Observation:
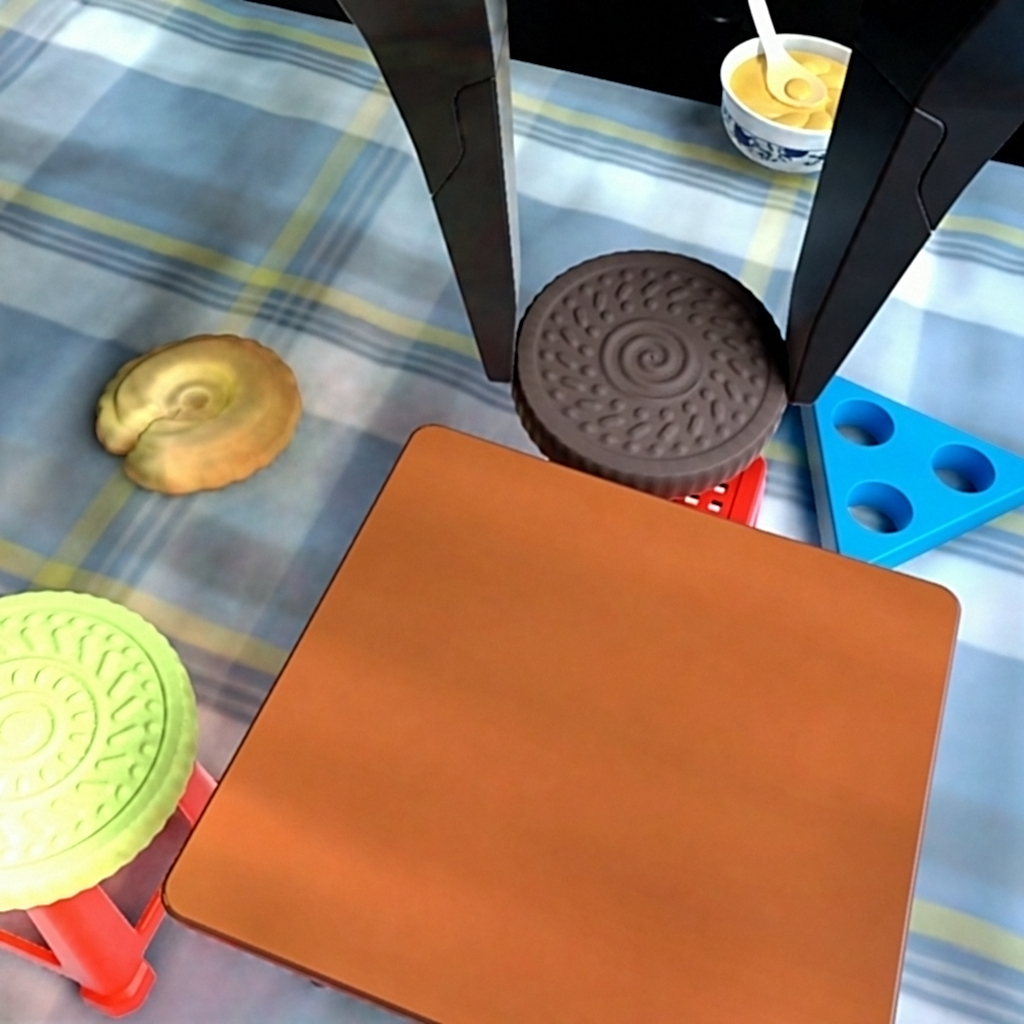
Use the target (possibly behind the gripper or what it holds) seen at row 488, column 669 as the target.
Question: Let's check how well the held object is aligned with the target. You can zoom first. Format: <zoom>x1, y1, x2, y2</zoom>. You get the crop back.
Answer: <zoom>430, 210, 930, 710</zoom>
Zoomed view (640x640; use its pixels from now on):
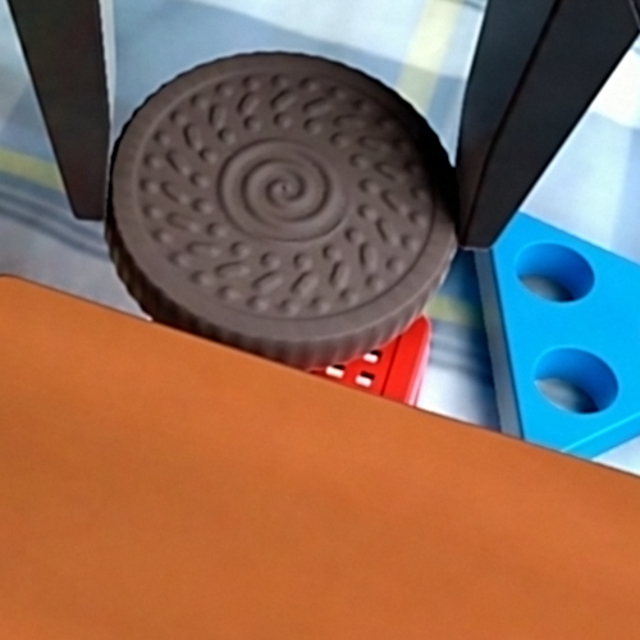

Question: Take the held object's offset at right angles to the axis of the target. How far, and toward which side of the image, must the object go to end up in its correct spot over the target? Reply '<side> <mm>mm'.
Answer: right 7.8mm

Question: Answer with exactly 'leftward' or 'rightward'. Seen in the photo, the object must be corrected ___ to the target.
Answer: rightward

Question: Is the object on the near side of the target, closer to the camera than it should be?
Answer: No

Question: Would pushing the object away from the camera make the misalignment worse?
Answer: Yes

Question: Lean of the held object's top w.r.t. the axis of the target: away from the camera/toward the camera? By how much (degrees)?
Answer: toward, 9 degrees

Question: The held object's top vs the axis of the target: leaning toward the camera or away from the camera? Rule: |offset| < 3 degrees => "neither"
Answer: toward

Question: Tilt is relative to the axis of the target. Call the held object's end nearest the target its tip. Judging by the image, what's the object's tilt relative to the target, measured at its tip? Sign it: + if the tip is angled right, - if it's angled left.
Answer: -2°

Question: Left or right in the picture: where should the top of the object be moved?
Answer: Left

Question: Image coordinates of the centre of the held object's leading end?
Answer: [275, 223]

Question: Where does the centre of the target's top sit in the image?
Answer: [306, 357]

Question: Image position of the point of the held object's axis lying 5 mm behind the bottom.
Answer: [280, 202]

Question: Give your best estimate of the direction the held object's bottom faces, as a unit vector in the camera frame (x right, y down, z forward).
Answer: [-0.04, 0.44, 0.90]

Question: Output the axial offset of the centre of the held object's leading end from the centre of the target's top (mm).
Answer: 6.5 mm

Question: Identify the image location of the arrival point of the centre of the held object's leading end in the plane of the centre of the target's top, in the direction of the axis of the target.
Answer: [268, 255]

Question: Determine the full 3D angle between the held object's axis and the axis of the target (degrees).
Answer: 9 degrees
